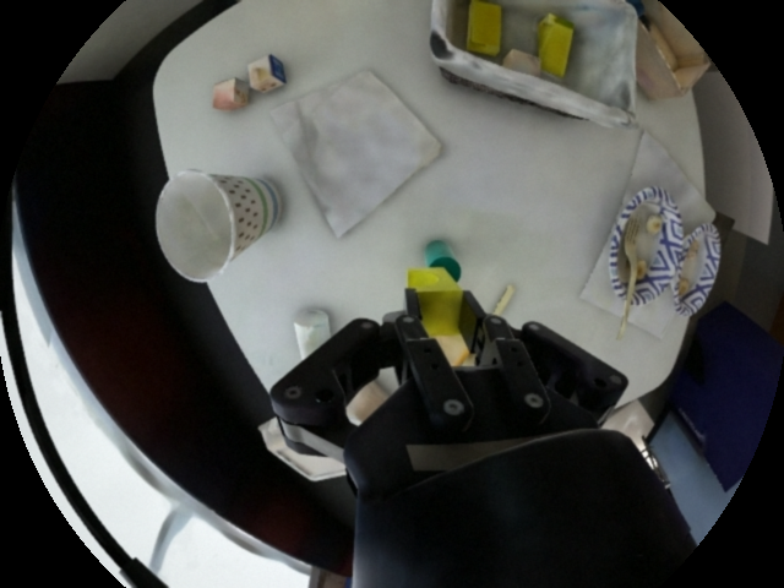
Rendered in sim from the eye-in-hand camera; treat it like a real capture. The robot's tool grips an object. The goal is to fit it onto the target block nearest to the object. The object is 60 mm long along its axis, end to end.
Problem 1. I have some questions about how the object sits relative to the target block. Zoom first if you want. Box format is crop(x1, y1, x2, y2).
crop(370, 220, 500, 350)
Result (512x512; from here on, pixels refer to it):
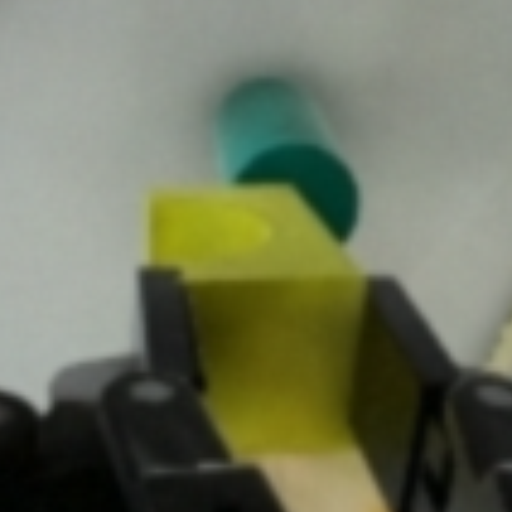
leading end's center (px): (219, 255)
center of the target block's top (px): (294, 208)
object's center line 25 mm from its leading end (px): (236, 295)
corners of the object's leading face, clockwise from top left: (146, 187), (291, 183), (288, 321), (148, 326)
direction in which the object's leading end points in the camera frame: [-0.01, -0.32, 0.95]
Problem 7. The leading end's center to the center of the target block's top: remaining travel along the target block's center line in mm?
Unclear from this far: about 0 to 14 mm. A closer look would settle it.
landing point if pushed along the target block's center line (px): (216, 236)
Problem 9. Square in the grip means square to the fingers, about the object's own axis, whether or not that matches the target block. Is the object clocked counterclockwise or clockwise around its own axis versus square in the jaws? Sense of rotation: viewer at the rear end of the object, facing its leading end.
counterclockwise
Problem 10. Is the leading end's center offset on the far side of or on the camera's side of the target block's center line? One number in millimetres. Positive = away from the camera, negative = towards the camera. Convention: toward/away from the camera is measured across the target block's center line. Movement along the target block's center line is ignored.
1.8
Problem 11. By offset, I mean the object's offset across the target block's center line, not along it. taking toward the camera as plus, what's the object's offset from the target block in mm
-1.8 mm
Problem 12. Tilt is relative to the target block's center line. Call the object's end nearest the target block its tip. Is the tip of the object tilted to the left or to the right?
The tip is tilted to the left.
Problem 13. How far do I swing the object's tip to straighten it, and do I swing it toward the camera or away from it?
5°, toward the camera
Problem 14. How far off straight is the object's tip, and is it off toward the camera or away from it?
5°, away from the camera
